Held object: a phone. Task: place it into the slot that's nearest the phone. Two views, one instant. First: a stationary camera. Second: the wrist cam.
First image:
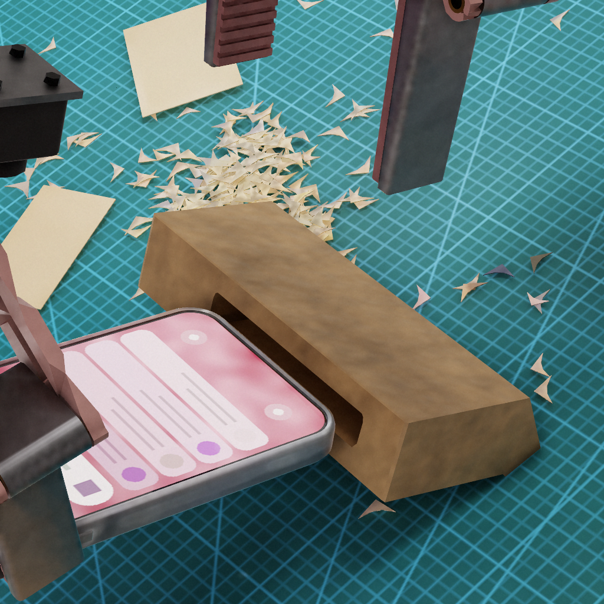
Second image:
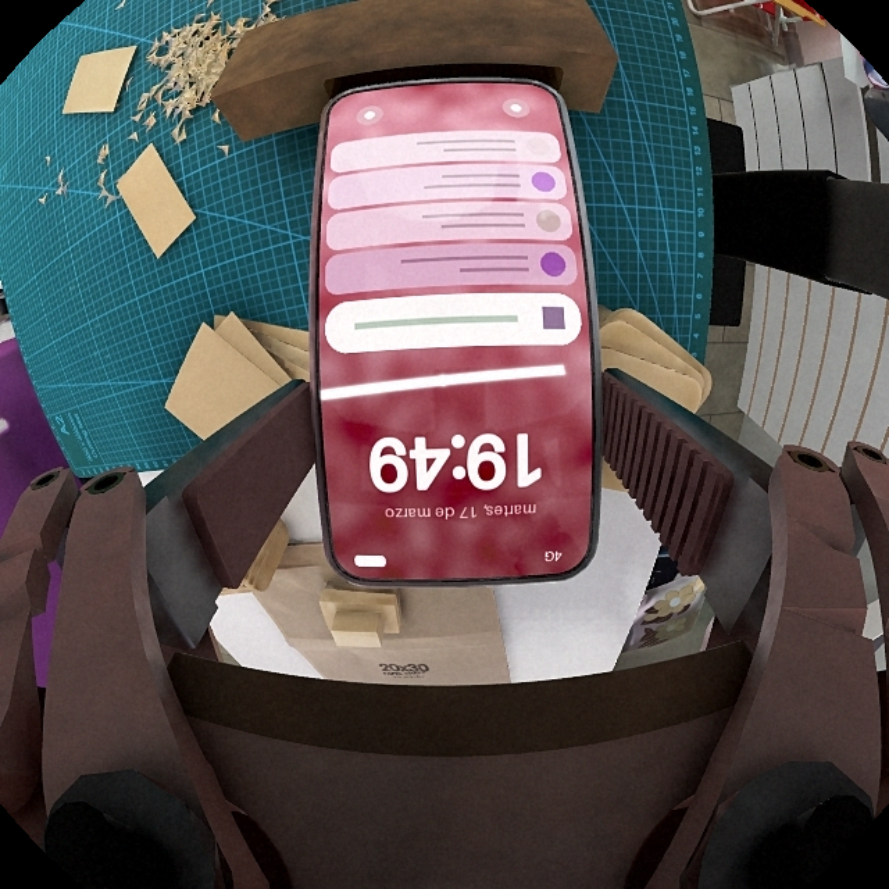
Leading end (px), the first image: (273,373)
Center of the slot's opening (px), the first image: (282,367)
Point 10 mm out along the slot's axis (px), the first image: (256,371)
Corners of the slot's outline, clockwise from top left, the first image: (215,290), (364,415), (354,449), (207,322)
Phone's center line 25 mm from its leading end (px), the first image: (205,396)
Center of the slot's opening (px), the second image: (442,77)
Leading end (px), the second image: (442,86)
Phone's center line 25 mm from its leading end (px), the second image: (445,142)
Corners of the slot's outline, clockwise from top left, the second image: (321,80), (564,67), (559,93), (331,104)
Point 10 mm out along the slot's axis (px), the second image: (443,94)
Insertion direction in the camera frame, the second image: [-0.02, -1.00, 0.03]
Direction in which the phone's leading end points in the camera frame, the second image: [-0.04, -0.99, -0.12]
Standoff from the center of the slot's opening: 3 mm
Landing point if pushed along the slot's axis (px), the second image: (442,82)
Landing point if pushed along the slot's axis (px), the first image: (280,372)
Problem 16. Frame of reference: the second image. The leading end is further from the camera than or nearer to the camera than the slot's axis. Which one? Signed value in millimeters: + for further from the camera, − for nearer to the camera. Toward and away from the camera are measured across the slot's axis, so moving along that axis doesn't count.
2
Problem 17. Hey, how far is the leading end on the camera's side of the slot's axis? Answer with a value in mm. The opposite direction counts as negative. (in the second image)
-2
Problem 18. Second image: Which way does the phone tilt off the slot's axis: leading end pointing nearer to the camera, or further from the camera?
Nearer
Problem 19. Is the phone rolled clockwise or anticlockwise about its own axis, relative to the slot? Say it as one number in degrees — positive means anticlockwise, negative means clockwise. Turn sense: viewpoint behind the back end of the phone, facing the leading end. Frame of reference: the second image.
-1
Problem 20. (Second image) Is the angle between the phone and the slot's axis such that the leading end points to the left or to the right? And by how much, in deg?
1° left
